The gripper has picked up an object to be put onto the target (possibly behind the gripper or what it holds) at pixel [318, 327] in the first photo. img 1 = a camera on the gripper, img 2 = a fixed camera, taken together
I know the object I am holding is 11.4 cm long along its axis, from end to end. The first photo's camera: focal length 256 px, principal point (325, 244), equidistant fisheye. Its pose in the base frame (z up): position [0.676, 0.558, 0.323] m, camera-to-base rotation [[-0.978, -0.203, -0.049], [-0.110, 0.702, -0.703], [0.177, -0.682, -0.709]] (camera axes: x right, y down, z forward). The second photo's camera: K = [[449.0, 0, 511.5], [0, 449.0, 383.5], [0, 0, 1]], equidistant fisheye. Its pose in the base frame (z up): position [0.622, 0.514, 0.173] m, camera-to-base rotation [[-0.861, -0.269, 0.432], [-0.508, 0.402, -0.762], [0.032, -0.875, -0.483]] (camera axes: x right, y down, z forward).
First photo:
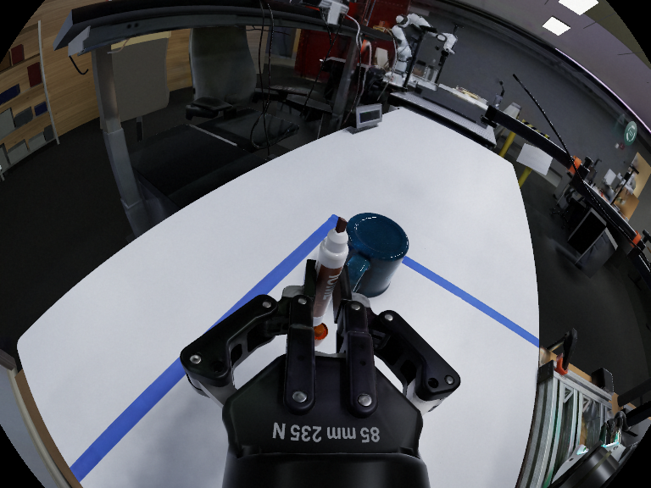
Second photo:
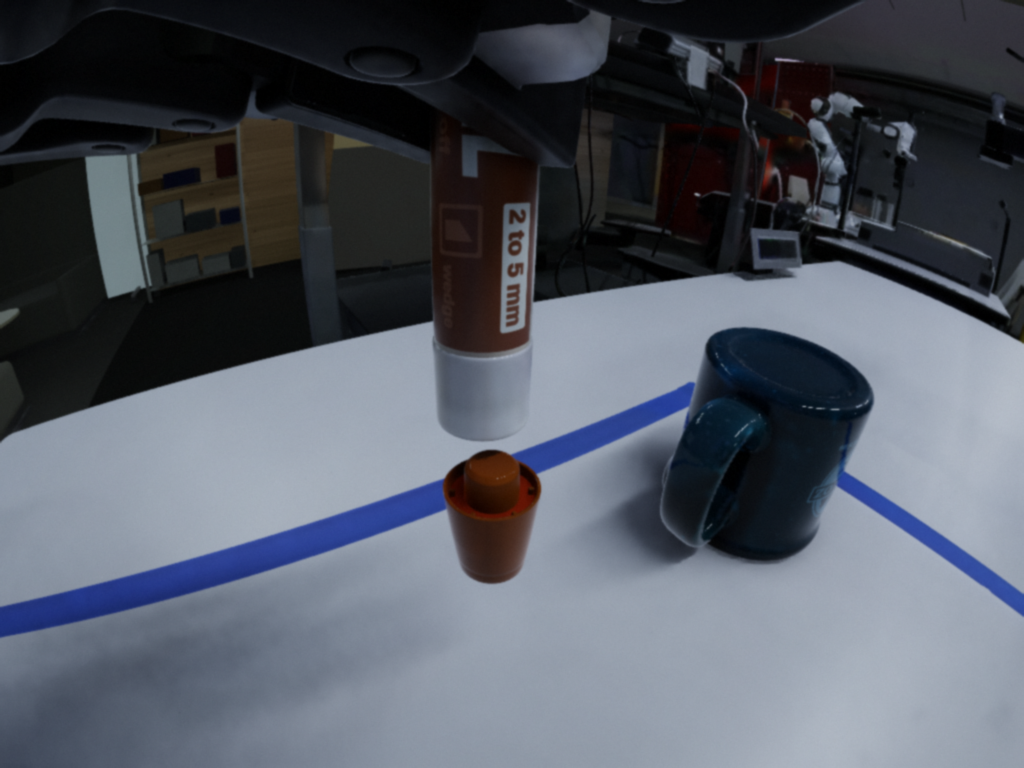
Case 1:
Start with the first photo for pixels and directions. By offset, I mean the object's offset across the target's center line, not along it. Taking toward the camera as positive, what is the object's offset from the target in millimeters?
-5.7 mm

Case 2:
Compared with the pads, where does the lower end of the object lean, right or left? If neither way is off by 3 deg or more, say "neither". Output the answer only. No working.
neither

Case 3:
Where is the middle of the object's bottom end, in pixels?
(312, 317)

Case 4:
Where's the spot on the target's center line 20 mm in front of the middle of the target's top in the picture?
(322, 317)

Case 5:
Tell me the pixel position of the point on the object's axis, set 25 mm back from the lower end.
(317, 303)

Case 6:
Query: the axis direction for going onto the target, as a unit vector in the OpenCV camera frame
[-0.18, 0.68, 0.71]

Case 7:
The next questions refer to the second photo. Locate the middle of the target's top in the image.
(492, 463)

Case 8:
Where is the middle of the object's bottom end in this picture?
(482, 415)

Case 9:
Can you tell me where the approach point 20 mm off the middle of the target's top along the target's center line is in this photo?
(493, 365)

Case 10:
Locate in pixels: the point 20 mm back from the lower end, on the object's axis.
(482, 319)

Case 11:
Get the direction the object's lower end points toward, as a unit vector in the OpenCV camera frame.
[-0.03, 0.87, 0.49]

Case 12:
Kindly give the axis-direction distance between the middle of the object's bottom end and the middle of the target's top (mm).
4.4

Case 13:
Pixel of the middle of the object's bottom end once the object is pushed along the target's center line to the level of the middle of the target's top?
(482, 433)

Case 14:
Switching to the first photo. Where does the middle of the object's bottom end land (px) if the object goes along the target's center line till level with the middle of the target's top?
(312, 319)
